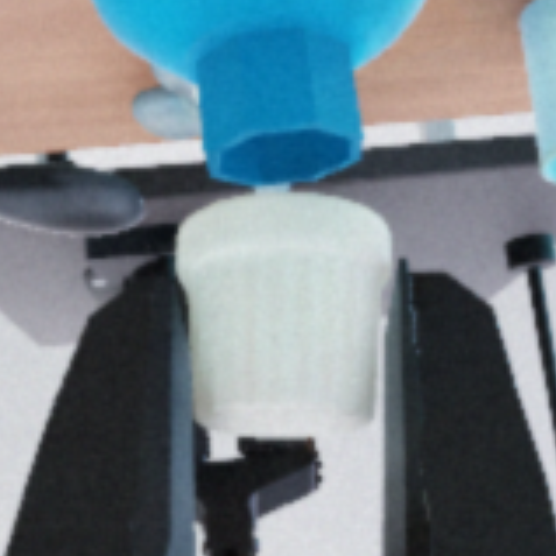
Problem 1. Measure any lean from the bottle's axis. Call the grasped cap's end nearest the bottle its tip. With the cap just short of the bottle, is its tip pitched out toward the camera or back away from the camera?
Back away from the camera
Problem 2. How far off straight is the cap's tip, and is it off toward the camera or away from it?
6°, away from the camera
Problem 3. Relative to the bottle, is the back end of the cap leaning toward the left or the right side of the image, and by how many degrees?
Toward the left side, 6 degrees
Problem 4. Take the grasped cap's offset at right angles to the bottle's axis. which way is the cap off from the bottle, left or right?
left
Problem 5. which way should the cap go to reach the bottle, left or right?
right
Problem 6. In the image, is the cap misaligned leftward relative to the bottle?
Yes
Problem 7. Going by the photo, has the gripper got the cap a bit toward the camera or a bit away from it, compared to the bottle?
A bit away from the camera, 2.6 mm.
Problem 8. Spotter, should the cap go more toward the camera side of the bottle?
Yes
